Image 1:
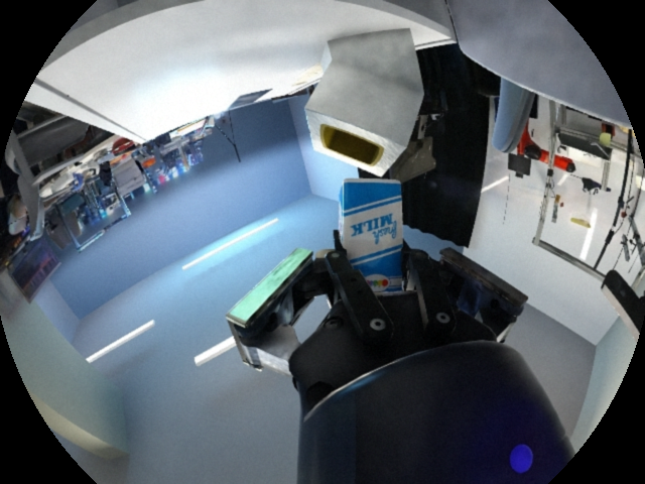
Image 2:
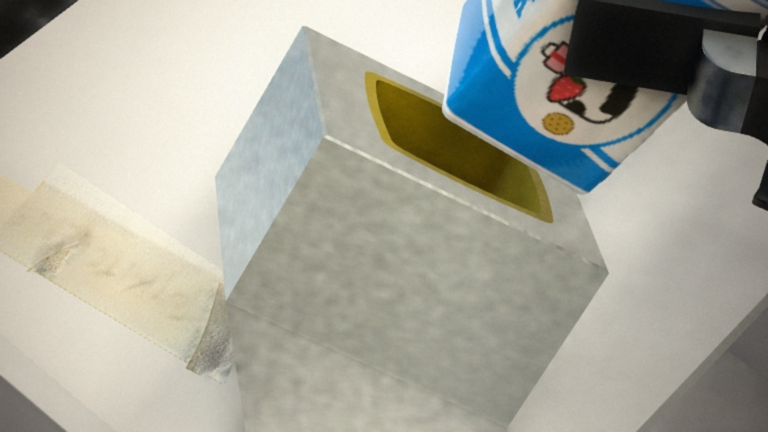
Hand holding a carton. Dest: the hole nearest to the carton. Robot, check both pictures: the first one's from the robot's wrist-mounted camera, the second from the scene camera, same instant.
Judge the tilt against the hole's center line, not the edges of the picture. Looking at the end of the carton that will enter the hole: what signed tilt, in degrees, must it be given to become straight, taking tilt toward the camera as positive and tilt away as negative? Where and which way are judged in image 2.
21°
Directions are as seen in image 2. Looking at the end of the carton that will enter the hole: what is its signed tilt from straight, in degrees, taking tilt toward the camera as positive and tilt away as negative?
-21°
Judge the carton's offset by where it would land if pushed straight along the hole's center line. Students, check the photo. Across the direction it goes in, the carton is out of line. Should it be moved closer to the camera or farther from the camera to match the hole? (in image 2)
Farther
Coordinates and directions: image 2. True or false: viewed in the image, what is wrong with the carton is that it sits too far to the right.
True
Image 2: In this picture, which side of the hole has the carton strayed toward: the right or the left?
It has strayed toward the right.
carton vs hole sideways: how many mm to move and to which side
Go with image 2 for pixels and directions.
7 mm, left
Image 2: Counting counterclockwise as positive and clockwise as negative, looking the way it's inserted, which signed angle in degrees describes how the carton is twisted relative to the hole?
-2°
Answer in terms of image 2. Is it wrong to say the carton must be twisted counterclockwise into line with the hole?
No
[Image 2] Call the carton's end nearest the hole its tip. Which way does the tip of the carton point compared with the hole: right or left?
Left
